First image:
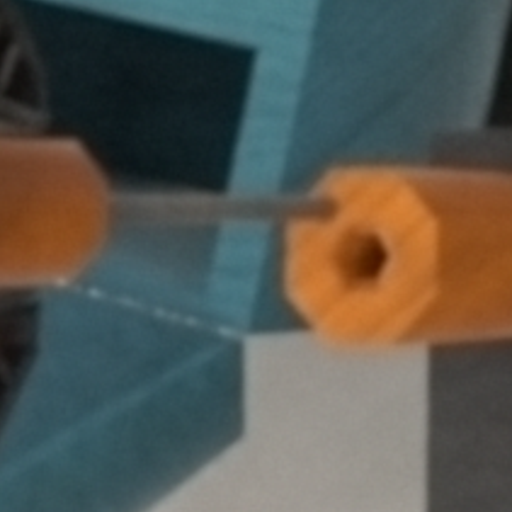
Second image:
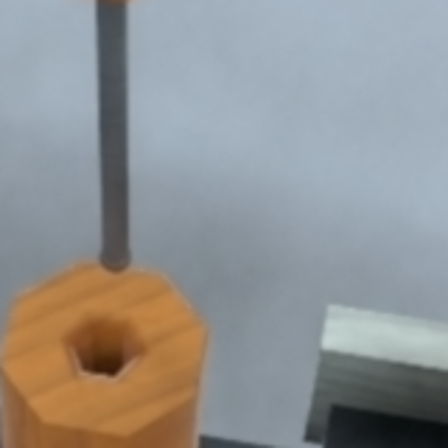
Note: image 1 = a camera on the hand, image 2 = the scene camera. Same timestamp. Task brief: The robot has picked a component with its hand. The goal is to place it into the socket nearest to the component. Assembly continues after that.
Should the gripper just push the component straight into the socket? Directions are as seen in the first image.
No. Move the component 6 mm down in the image. Then guide it straight in.
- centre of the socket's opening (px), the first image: (360, 257)
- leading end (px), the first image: (332, 208)
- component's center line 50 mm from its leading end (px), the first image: (44, 210)
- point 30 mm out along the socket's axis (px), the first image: (213, 260)
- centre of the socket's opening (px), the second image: (103, 345)
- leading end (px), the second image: (115, 266)
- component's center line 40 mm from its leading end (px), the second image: (111, 8)
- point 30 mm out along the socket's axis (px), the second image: (107, 171)
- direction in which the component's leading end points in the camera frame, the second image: [0.00, 0.48, 0.88]
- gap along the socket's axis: 7 mm
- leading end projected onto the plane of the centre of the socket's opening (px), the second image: (114, 301)
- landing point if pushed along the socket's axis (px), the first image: (362, 208)
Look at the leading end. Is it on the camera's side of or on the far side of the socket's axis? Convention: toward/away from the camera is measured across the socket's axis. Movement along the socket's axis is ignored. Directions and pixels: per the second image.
far side
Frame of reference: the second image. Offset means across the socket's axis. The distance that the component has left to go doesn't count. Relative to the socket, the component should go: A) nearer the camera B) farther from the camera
A
